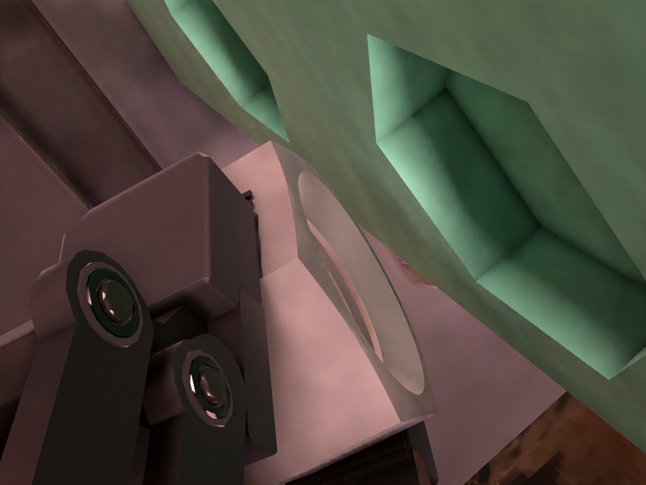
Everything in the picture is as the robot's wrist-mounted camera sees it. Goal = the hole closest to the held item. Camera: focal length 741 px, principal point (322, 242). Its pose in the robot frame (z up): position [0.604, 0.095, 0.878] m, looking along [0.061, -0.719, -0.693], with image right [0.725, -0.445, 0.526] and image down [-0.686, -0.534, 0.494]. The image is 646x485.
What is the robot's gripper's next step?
Swing the held item's back end 12 degrees toward the bottom of the picture and 20 degrees toward the viewer, pivoting on its leading end. Move the held item 3.7 mm toward the bottom of the picture and 12.9 mm toward the viewer. Then guide it straight in.

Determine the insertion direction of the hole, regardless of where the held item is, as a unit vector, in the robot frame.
[0.99, -0.11, 0.00]

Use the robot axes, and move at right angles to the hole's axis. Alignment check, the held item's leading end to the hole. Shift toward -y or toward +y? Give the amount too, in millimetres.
7.7 mm +y

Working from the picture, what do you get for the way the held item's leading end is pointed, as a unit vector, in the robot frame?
[0.93, 0.03, 0.37]

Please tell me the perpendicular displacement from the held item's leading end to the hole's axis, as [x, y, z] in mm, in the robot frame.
[0.9, 7.7, 11.0]

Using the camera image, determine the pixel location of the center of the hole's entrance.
(494, 216)

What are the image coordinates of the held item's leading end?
(364, 279)

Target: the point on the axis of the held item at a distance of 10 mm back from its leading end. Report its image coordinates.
(290, 319)

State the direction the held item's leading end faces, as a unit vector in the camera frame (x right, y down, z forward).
[0.85, -0.47, -0.22]

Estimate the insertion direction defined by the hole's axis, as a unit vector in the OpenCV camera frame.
[0.77, -0.62, 0.14]

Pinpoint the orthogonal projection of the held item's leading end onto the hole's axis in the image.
(402, 294)

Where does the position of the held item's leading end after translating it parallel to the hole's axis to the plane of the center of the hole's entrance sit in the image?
(443, 214)
